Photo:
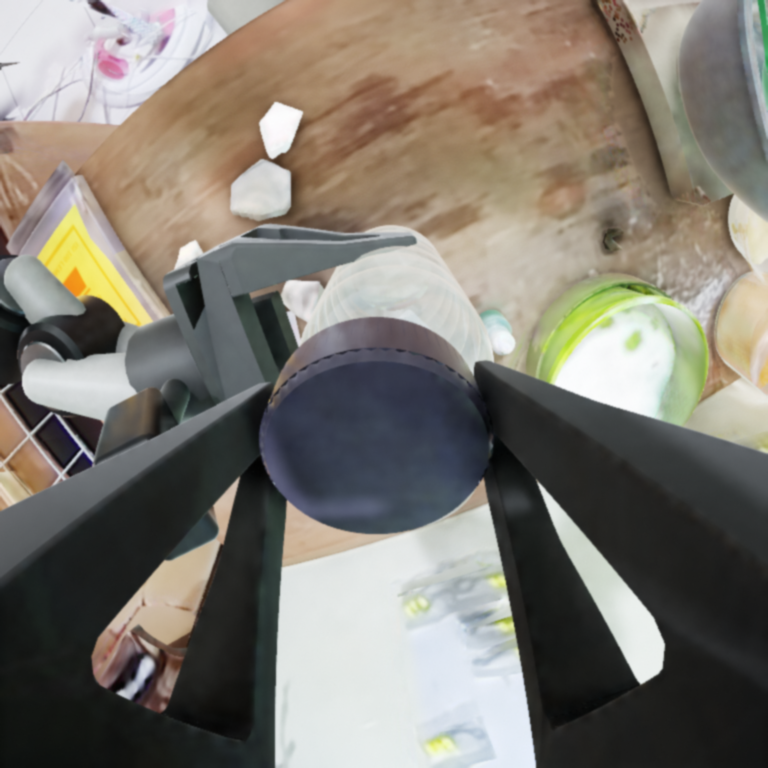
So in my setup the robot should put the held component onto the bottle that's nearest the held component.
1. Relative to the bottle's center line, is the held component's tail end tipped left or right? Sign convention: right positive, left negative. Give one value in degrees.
2

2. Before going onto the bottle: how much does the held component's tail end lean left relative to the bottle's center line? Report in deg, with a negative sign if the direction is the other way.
-2

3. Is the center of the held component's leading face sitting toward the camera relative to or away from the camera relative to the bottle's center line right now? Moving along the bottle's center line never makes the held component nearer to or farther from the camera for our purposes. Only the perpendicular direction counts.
Toward

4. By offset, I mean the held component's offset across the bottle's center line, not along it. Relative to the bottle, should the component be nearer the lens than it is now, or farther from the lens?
Farther
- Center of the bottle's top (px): (399, 478)
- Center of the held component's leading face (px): (376, 414)
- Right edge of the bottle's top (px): (481, 476)
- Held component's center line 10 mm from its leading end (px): (376, 447)
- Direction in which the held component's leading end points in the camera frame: [-0.02, -0.49, 0.87]
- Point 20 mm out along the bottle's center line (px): (401, 550)
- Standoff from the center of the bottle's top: 3 mm
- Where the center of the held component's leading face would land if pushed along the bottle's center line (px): (376, 405)
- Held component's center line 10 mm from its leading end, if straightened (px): (374, 448)
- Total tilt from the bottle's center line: 2 degrees
